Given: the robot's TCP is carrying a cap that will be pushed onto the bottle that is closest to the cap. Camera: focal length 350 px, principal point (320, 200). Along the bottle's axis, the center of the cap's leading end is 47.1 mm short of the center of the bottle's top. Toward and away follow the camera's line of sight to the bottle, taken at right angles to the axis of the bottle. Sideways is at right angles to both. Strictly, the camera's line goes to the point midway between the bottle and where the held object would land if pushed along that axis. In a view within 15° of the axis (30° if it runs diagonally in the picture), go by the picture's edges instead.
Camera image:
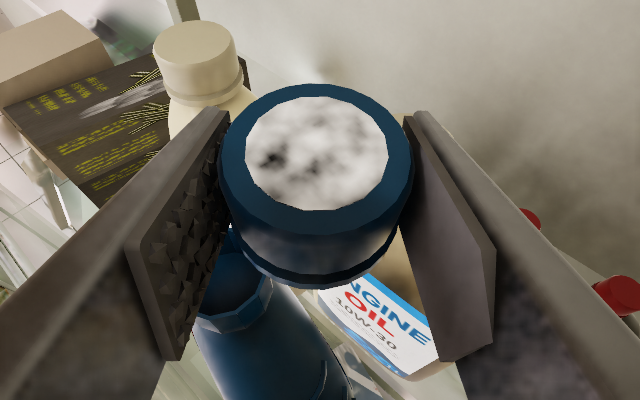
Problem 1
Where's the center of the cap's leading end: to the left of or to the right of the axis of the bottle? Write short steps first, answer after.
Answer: Lower end at (315, 209), bottle at (219, 270)
Gap along the axis ≈ 47.1 mm
Pushed straight on, it lands at (314, 276)
Its miss has a component of 89.7 px to the right
Scale that way ≈ 2.76 px/mm
Offset = 89.7 / 2.76 = 32.5 mm
=> right
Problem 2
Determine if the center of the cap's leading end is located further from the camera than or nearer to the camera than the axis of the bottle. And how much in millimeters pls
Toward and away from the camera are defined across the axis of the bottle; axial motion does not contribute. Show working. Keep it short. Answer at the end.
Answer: Lower end at (315, 209), bottle at (219, 270)
Gap along the axis ≈ 47.1 mm
Pushed straight on, it lands at (314, 276)
Its miss has a component of 36.1 px nearer to the camera
Scale that way ≈ 2.52 px/mm
Offset = 36.1 / 2.52 = 14.3 mm
=> nearer, 14.3 mm
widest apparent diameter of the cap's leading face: 164 px
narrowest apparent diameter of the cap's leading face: 145 px
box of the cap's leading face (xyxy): [232, 144, 396, 290]
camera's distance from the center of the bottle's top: 13.8 cm
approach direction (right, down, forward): [-0.01, 0.55, 0.84]
